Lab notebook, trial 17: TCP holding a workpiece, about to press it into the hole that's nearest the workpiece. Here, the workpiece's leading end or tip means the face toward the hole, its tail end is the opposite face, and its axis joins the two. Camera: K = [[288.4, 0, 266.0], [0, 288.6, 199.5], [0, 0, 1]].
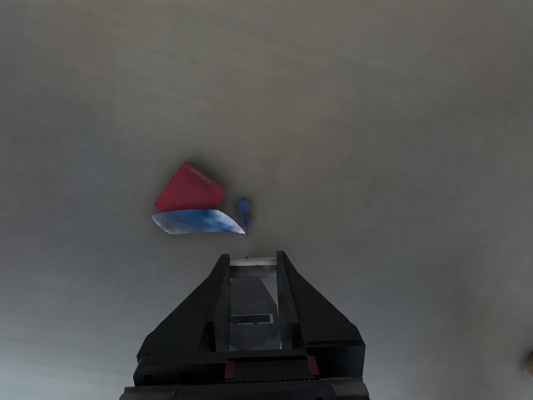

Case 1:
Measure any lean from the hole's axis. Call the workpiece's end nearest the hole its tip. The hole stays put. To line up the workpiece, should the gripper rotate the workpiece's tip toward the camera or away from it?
Rotate the tip 13.6° toward the camera.

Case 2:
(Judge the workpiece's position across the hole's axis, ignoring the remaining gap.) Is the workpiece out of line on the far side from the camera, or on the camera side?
On the far side from the camera, 4.6 mm.

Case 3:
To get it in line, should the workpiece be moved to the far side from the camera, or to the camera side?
To the camera side, 4.6 mm.

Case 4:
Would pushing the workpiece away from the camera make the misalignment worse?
Yes

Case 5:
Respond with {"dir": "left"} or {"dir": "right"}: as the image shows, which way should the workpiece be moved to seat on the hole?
{"dir": "left"}

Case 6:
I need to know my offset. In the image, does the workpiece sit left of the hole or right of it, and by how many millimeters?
Right of it, 5.8 mm
